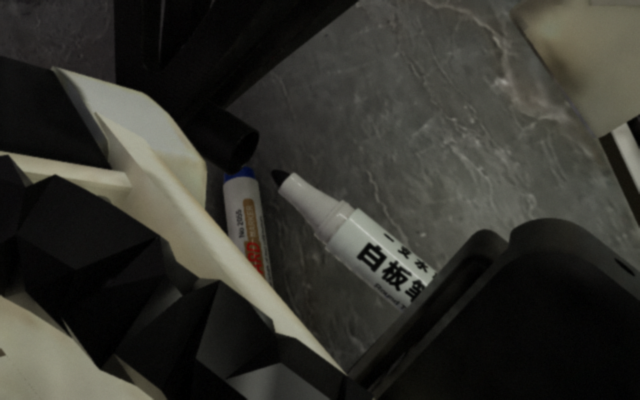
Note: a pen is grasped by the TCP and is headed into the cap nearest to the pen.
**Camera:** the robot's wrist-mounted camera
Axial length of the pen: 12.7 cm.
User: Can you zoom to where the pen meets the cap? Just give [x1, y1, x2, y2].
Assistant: [150, 60, 350, 260]
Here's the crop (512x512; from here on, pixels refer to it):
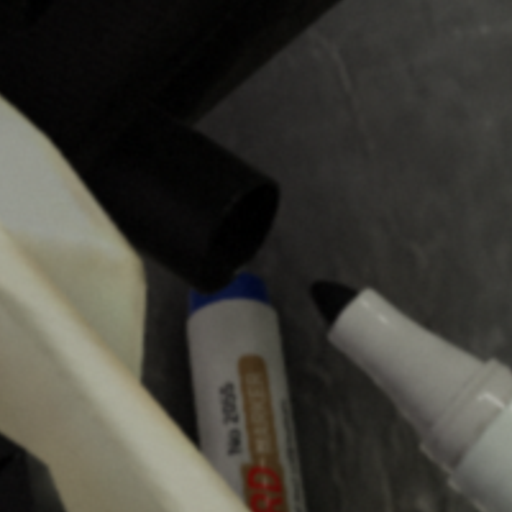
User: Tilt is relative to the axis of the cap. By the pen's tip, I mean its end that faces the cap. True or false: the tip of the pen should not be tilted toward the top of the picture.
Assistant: True
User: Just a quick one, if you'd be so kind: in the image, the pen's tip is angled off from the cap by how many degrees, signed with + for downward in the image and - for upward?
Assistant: -6°
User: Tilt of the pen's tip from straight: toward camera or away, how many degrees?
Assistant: Toward, 7°
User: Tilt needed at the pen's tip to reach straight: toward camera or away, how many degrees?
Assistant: Away, 7°
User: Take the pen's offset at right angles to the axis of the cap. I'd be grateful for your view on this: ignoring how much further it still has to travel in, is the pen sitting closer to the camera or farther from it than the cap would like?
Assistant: farther
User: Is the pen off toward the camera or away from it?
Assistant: away
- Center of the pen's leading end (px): x=312, y=283
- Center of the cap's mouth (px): x=239, y=238
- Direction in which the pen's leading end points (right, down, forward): [-0.77, -0.63, 0.11]
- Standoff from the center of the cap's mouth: 0.83 cm
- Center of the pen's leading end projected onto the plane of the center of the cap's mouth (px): x=249, y=241
